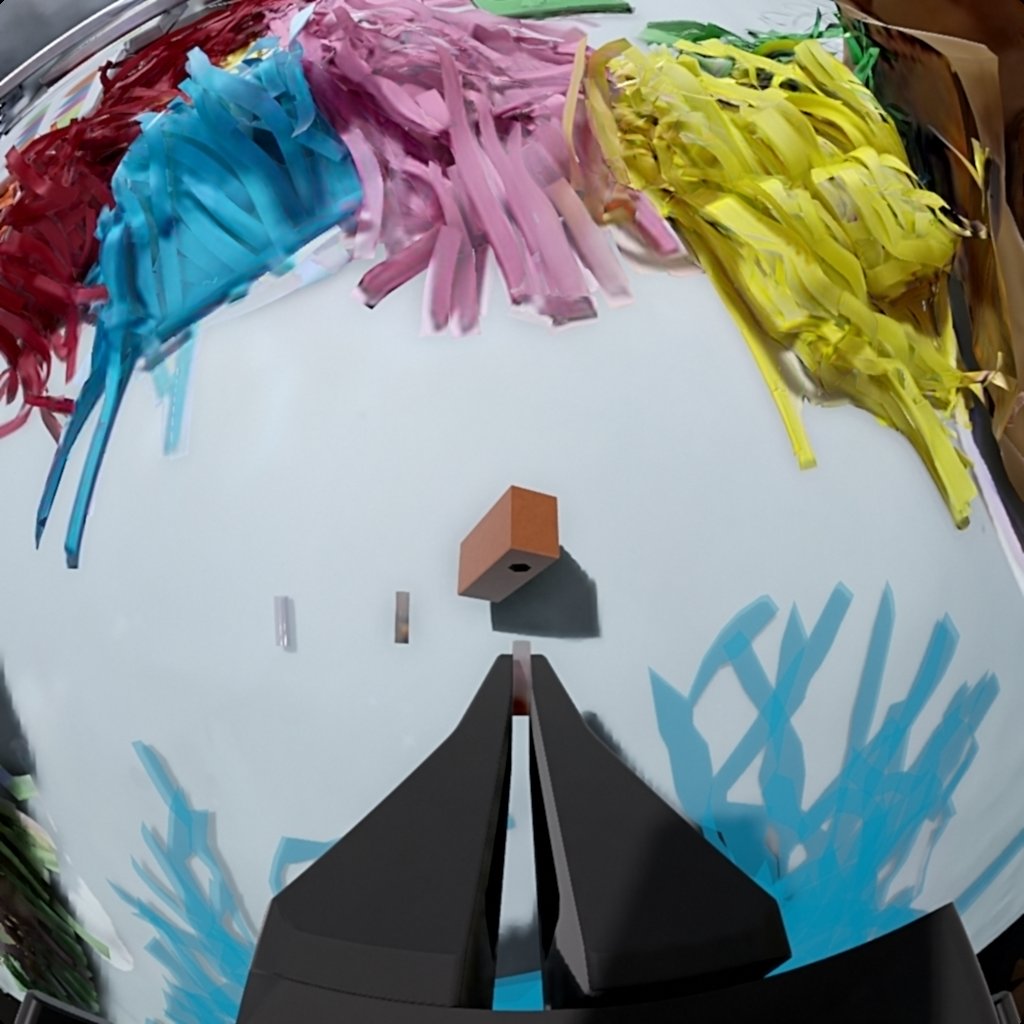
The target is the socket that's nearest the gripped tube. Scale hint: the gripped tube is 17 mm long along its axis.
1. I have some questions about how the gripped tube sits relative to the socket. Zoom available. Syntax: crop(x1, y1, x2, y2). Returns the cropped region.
crop(400, 520, 650, 770)
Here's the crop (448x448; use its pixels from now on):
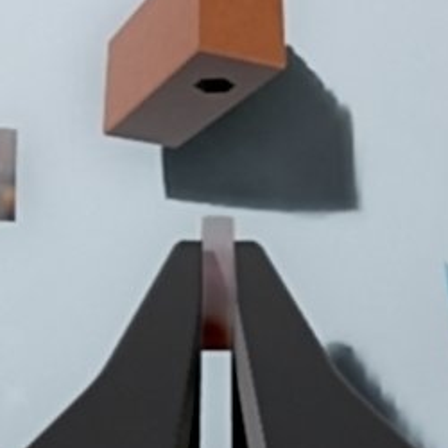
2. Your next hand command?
Swing the gripped tube's tail end 6° to the near side, pivoting on its leading end. Shift the gripped tube 0.5 mm left and 2.3 mm to the near side. Then push it straight in.
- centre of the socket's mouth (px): [214, 85]
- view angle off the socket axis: 67°
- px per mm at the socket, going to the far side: 3.0
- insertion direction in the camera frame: [0.01, -0.87, 0.50]
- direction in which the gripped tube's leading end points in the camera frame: [0.01, -0.92, 0.40]
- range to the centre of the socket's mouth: 11.7 cm
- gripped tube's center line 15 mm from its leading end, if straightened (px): [216, 335]
